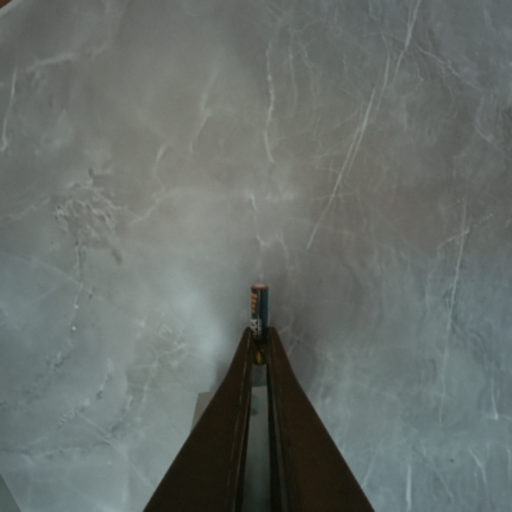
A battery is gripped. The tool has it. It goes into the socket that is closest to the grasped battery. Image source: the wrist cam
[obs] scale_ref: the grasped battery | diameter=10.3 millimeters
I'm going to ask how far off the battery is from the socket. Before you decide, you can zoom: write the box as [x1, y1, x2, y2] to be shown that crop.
[160, 280, 330, 450]
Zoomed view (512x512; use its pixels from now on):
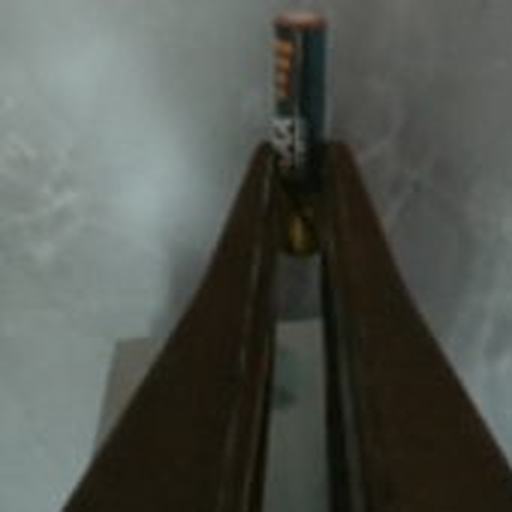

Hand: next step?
Swing the battery's back end 9° toward the camera, pivoting on its leading end. Move the battery 4.4 mm left and 5.4 mm toward the camera. Then slide it straight in.

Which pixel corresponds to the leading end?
[300, 243]

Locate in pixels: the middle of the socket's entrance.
[274, 374]

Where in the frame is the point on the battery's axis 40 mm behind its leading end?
[300, 40]

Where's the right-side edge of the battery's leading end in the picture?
[326, 243]

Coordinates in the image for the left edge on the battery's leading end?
[273, 243]

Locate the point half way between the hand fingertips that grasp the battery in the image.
[301, 170]

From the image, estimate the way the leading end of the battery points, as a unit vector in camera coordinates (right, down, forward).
[0.00, 0.99, 0.13]

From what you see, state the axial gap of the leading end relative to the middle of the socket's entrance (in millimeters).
27.0 mm

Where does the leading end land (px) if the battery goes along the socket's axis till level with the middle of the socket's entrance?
[297, 344]

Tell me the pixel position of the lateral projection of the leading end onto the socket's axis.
[275, 270]
